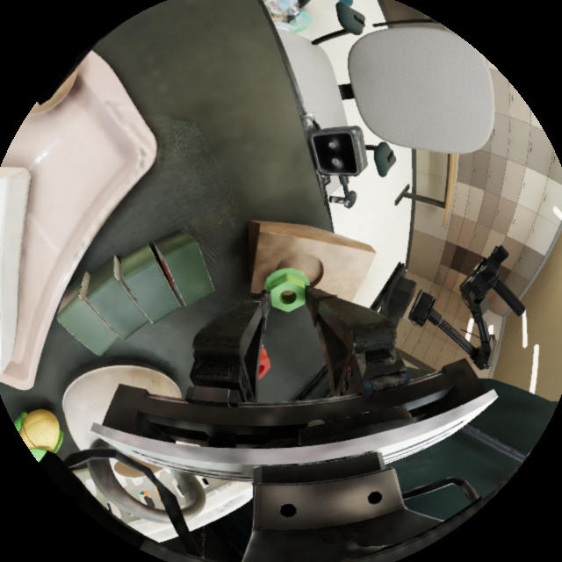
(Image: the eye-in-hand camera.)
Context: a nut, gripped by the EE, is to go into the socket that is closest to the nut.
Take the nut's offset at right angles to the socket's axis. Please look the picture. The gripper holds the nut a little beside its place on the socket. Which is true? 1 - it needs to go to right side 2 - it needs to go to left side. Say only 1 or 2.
1

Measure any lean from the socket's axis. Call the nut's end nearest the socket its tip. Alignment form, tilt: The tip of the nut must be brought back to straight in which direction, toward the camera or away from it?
The tip must be brought back 6° toward the camera.

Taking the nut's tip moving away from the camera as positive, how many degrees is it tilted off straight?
6°

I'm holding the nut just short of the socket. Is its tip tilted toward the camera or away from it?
Away from the camera.
